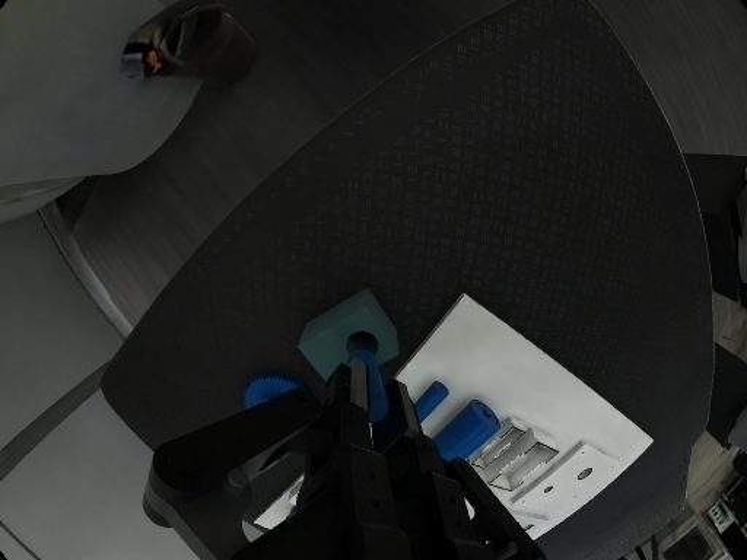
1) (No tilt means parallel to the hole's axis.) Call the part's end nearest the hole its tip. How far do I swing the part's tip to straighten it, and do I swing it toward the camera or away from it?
7.1°, toward the camera
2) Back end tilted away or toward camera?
toward
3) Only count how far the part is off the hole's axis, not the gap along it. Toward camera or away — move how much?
3.9 mm toward the camera.
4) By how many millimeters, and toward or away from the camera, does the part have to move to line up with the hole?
3.9 mm toward the camera.
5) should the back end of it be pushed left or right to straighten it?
left
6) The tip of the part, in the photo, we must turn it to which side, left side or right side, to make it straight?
right
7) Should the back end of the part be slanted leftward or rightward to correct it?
It should be slanted leftward.
